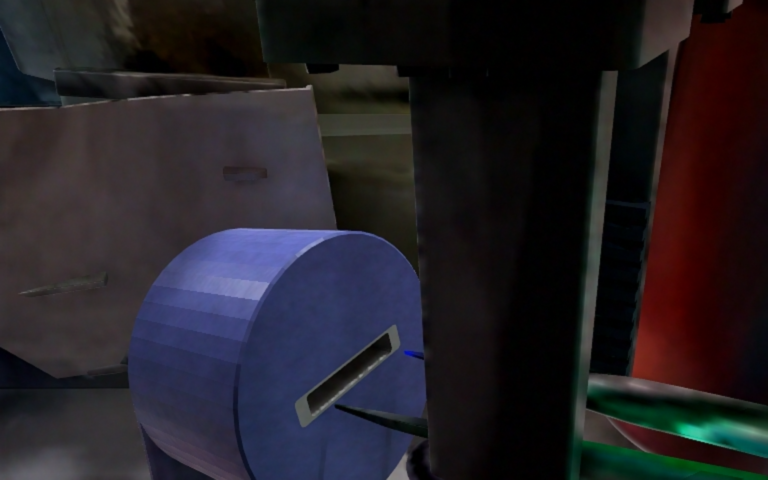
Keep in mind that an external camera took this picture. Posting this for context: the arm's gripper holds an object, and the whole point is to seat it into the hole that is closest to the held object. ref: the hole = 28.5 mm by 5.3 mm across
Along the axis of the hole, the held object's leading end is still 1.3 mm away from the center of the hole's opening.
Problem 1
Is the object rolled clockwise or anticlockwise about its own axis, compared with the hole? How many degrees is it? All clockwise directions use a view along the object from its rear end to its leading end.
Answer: clockwise, 2 degrees

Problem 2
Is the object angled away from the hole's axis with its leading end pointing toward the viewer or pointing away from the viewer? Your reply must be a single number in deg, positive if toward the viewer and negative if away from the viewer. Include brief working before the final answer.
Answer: If it were straight, the object would be seen about 50° from end-on
It's seen about 52° from end-on
Its rear end leans 52 - 50 = 2° away from the viewer, so its leading end points toward the viewer
Answer: 2

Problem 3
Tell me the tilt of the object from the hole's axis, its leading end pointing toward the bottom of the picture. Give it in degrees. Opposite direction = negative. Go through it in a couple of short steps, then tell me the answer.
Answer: Leading end at (369, 376)
50 mm back along its center line: (583, 424)
If it were straight, that would be at (580, 426)
The difference has a component of 2.0 px toward the top of the picture
At about 5.78 px/mm, that's 2.0 / 5.78 = 0.3 mm
Its rear end leans asin(0.3 / 50) = 0° that way
Answer: 0

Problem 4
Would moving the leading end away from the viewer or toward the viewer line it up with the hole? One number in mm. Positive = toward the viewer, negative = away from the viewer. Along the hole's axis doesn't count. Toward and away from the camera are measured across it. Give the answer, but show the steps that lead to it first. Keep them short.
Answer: Leading end at (369, 376), hole at (352, 371)
Gap along the axis ≈ 1.3 mm
Pushed straight in, it lands at (365, 375)
Its miss has a component of 13.2 px away from the viewer
Scale that way ≈ 2.84 px/mm
Offset = 13.2 / 2.84 = 4.6 mm
Answer: 4.6

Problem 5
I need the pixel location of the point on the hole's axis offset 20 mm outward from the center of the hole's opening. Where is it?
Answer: (423, 388)

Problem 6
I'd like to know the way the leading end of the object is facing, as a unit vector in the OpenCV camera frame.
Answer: [-0.78, -0.03, 0.63]

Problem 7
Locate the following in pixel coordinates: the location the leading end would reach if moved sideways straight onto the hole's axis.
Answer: (356, 372)
